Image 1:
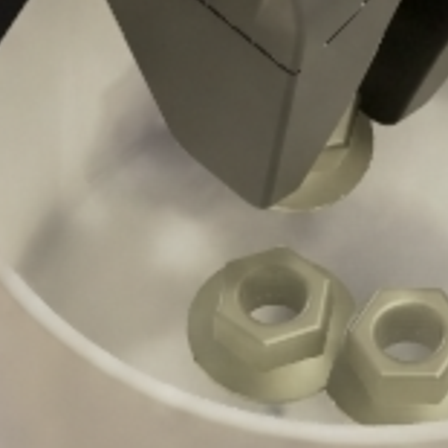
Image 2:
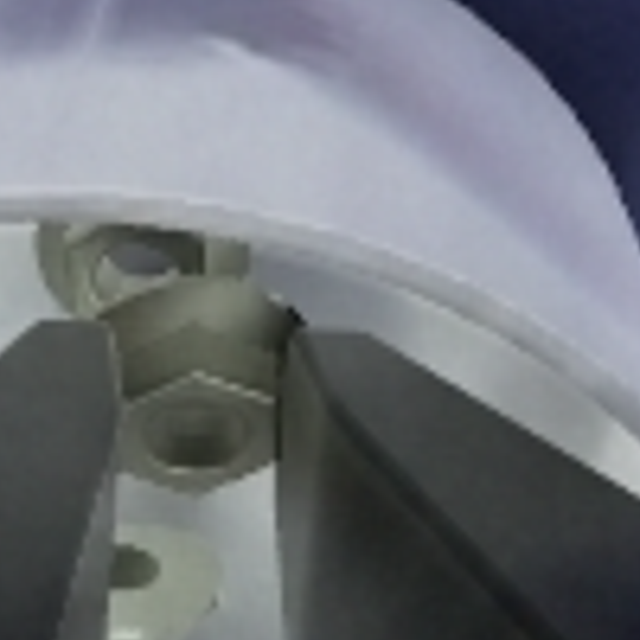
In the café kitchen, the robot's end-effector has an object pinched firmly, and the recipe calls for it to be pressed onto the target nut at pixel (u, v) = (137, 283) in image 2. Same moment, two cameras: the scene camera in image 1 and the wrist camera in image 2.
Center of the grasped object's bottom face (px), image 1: (285, 135)
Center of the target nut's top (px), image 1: (274, 294)
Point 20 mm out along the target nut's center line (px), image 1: (277, 152)
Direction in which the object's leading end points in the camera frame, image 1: [-0.31, 0.49, 0.82]
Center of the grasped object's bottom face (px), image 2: (192, 367)
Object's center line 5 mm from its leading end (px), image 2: (195, 432)
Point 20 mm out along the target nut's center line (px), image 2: (106, 463)
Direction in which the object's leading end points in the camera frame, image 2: [0.00, -0.55, 0.84]
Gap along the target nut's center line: 14.8 mm
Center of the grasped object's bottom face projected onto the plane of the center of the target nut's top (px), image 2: (206, 241)
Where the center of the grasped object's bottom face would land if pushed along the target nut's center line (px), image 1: (283, 239)
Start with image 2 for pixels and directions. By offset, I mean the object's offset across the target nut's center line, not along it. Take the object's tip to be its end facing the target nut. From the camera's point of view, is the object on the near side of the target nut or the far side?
The near side.
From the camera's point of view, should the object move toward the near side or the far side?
Toward the far side.
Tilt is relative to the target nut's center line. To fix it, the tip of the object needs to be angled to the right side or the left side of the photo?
It needs to be angled to the right side.
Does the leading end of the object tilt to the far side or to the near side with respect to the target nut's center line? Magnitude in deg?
Near side, 12.2°
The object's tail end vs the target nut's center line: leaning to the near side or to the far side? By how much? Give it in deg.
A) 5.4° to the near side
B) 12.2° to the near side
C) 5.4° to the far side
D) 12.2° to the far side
D
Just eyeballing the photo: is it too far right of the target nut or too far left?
It's too far right.
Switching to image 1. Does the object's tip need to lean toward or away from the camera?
It needs to lean toward the camera.
